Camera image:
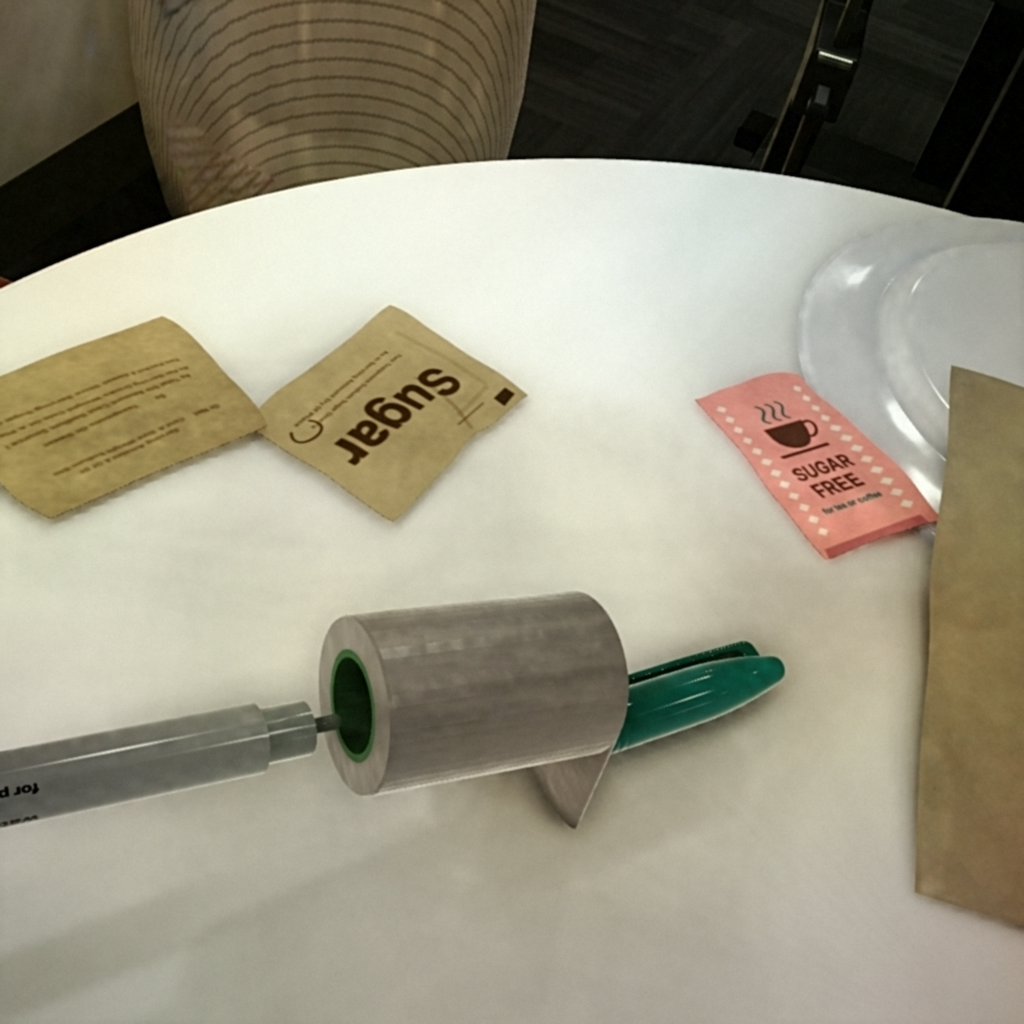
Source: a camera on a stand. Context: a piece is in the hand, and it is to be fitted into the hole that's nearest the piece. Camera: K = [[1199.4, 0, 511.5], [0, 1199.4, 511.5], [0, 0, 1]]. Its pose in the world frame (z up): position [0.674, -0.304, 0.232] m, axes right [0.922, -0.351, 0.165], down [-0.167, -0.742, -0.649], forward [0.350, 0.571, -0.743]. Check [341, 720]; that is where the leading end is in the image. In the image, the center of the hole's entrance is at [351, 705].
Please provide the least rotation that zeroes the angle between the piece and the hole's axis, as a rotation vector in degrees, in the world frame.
[-1, 0, -3]
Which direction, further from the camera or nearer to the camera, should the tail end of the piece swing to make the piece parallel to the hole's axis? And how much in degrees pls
Further, 2°
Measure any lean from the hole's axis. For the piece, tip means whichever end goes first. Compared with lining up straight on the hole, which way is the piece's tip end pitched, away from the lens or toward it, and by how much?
Away from the lens, 2°
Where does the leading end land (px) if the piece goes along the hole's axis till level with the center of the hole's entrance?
[346, 719]
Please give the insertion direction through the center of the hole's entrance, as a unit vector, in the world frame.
[0.98, 0.03, -0.20]
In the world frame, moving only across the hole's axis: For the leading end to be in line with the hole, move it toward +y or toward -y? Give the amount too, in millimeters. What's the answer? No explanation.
0 mm
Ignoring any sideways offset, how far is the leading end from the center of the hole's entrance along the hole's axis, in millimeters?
1 mm
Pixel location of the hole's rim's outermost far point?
[334, 708]
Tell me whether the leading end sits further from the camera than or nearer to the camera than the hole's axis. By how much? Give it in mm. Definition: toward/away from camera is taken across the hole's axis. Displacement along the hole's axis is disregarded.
Further, 3 mm
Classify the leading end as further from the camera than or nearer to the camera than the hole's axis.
Further
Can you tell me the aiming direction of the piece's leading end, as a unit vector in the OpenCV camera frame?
[0.84, -0.09, 0.54]
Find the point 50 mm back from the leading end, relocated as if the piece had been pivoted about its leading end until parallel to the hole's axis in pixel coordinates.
[34, 767]
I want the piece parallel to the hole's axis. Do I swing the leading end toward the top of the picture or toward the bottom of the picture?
Down
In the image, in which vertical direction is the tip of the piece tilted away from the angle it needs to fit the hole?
Up
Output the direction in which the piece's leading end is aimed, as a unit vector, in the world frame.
[0.98, 0.08, -0.20]
